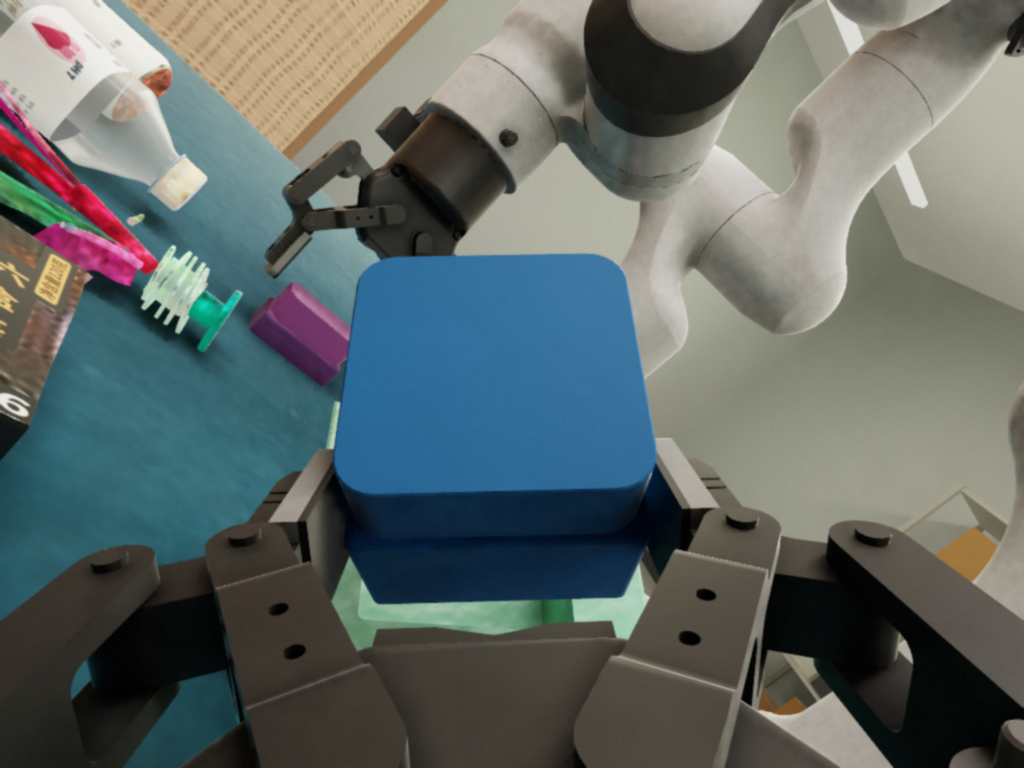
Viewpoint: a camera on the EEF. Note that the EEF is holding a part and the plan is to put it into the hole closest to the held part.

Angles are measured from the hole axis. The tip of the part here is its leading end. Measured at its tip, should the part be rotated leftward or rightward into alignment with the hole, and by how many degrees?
Leftward, 11°

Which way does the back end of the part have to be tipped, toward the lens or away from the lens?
Away from the lens

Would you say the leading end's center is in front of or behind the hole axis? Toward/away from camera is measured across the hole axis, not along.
In front

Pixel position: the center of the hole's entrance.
(470, 527)

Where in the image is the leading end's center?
(497, 485)

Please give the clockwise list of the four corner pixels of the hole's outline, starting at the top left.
(378, 434), (557, 456), (575, 632), (357, 619)

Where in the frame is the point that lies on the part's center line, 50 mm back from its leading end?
(494, 385)

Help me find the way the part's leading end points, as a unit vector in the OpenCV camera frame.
[0.00, 0.57, 0.82]

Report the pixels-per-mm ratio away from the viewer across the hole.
2.6

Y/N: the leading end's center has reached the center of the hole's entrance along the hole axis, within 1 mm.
No

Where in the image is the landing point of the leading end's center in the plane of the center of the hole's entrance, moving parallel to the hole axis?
(469, 550)

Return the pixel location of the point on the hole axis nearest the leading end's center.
(498, 461)

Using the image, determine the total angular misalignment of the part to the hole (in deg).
16°
